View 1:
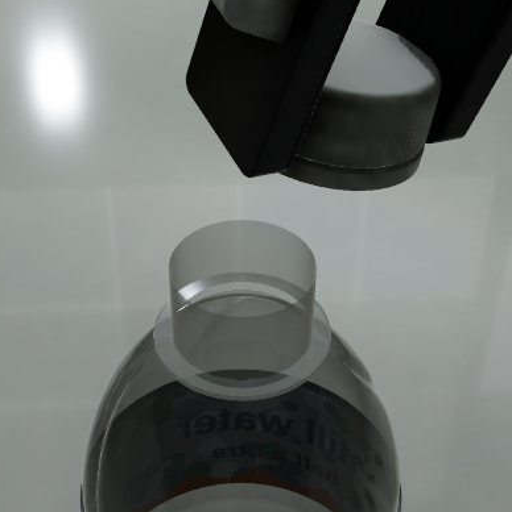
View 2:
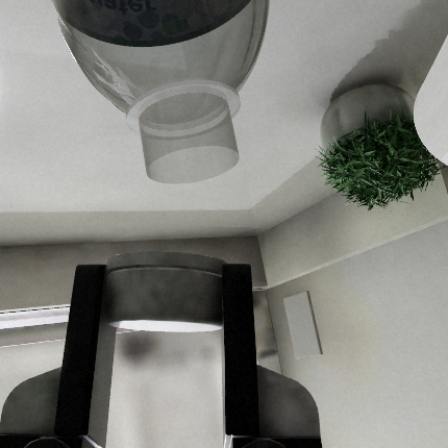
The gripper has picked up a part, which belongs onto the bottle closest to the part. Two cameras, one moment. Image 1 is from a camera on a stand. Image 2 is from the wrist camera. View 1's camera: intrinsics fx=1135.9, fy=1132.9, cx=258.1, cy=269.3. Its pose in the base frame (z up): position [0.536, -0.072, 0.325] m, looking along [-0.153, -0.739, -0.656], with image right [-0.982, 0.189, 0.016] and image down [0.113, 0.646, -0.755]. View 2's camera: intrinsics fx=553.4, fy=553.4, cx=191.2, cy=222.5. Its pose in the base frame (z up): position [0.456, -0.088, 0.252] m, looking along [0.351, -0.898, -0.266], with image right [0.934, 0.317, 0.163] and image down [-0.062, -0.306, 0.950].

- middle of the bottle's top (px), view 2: [184, 116]
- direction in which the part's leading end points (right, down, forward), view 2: [0.03, -0.96, 0.27]
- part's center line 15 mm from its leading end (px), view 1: [346, 51]
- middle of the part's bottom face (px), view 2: [167, 264]
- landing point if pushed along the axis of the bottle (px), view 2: [143, 110]
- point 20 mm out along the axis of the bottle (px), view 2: [195, 183]
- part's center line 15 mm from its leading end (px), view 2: [165, 327]
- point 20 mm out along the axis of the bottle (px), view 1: [243, 243]
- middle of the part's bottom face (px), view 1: [324, 138]
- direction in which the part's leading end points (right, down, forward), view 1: [-0.18, 0.80, 0.57]
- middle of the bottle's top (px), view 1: [242, 328]
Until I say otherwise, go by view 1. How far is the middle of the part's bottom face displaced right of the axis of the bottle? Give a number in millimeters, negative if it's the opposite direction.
+12.6
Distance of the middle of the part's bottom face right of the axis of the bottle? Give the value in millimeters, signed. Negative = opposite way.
+12.6
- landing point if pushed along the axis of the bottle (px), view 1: [312, 331]
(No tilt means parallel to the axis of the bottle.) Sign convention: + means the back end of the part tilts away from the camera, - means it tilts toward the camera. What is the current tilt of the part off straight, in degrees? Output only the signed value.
+6
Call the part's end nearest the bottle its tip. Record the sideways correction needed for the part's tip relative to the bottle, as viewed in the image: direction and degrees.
Right, 9°
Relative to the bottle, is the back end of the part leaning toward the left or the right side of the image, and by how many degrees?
Toward the right side, 9 degrees
